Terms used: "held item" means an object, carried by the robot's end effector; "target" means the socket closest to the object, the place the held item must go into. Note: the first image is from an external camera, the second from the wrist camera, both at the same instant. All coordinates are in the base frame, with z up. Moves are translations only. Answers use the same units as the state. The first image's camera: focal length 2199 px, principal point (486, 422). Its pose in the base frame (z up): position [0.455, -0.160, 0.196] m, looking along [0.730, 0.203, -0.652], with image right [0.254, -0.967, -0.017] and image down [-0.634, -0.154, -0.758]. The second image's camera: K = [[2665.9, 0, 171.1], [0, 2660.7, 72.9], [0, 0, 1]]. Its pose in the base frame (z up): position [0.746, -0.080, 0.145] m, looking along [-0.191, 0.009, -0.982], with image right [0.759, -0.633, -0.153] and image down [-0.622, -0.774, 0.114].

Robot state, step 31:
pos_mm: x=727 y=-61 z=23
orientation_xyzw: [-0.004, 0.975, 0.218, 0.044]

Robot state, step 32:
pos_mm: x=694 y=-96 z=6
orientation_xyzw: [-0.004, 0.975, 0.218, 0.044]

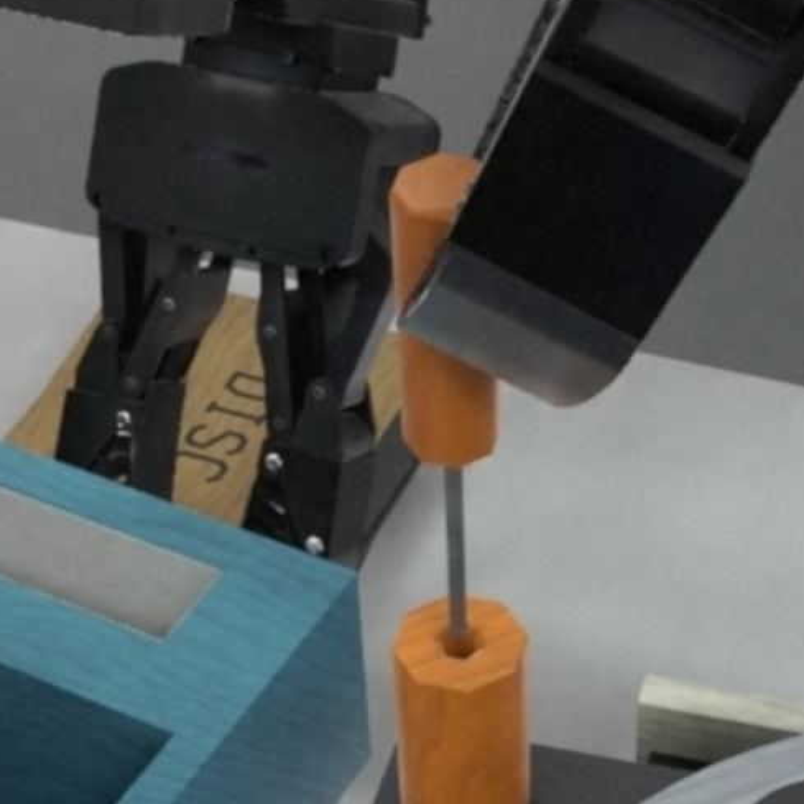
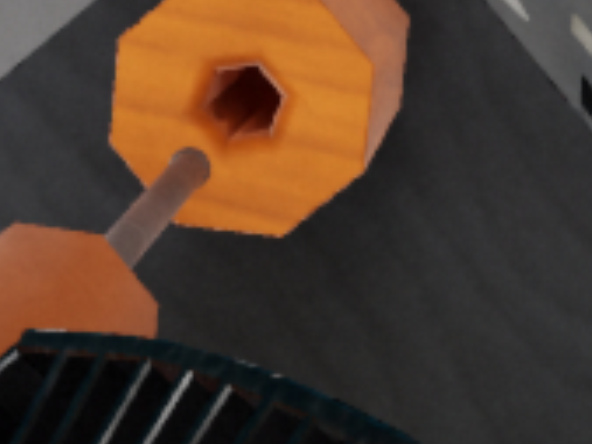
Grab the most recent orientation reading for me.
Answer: [-0.004, 0.975, 0.218, 0.044]
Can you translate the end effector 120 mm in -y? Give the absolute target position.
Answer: x=694 y=-216 z=6
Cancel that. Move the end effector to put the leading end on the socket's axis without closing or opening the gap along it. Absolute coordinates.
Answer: x=699 y=-95 z=6
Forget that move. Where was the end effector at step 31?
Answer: x=727 y=-61 z=23
